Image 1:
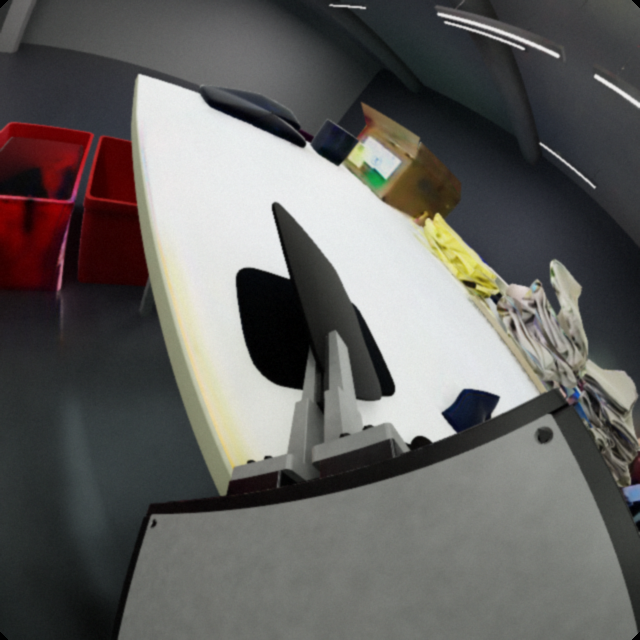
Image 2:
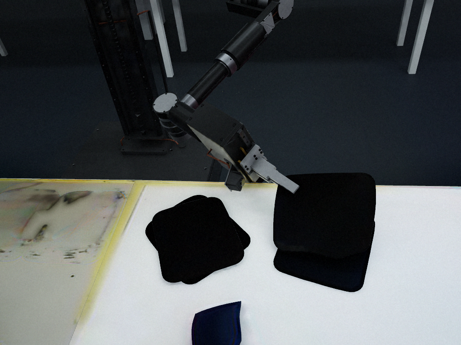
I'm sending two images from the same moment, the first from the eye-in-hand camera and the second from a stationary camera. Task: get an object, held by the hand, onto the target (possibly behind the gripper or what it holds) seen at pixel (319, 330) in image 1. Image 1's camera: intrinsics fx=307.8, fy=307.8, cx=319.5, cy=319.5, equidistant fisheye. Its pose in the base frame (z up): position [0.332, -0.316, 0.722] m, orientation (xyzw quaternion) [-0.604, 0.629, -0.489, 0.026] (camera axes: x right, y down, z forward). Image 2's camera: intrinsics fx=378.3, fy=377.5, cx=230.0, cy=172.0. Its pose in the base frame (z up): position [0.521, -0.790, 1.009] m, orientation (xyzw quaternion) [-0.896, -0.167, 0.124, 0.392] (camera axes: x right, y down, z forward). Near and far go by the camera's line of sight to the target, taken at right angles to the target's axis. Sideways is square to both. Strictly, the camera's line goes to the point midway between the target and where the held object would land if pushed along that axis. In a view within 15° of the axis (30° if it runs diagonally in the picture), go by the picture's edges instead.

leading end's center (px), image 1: (332,308)
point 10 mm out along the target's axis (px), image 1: (326,322)
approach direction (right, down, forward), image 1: [-0.56, 0.65, 0.52]
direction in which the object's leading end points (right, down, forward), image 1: [-0.86, 0.42, 0.29]
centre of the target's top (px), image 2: (326,240)
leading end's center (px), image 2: (322,213)
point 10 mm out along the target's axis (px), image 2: (326,235)
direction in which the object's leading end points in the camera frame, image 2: [0.35, 0.42, 0.84]
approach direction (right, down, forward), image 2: [0.09, 0.74, 0.66]
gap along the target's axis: 33.0 mm
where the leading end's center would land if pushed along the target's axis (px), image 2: (320,229)
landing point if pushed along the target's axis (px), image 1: (306,337)
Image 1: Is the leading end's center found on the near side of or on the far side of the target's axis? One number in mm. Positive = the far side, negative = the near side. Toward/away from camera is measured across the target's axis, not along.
-19.6
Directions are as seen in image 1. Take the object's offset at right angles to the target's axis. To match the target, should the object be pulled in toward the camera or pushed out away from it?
Pushed out
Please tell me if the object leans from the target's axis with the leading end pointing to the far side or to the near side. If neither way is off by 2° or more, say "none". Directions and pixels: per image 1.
near side
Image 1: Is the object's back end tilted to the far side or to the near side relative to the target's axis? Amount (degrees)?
far side, 13°
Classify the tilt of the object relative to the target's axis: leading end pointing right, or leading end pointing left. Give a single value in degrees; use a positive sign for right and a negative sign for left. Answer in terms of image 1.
-22
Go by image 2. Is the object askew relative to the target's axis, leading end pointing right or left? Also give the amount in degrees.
right, 10°
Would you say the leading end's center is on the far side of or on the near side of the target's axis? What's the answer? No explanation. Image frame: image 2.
far side
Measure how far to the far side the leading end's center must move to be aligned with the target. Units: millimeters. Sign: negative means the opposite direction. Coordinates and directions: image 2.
-18.0
